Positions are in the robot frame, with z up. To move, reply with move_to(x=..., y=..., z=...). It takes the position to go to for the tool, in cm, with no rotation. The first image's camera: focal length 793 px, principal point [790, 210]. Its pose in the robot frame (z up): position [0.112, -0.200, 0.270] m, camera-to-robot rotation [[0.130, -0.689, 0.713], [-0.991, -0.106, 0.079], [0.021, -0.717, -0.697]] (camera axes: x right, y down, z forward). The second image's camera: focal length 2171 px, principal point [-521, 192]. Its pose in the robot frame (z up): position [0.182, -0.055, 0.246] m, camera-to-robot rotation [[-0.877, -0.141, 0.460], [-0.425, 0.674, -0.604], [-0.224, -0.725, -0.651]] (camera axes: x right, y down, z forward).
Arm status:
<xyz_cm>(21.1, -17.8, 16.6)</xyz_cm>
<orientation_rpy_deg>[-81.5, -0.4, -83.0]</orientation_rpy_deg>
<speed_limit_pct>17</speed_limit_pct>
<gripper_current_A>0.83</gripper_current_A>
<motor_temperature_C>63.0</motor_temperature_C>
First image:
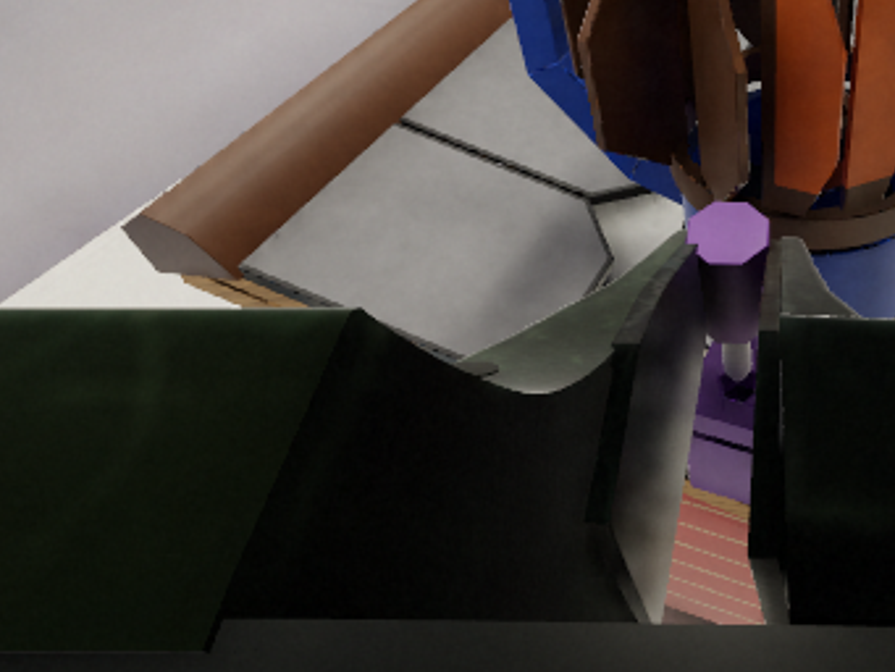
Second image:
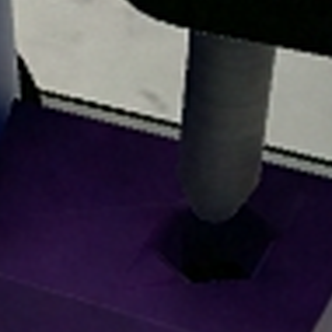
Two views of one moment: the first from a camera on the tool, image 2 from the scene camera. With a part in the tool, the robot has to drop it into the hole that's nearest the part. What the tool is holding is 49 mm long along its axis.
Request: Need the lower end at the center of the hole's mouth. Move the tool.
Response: move_to(x=21.1, y=-17.8, z=16.3)
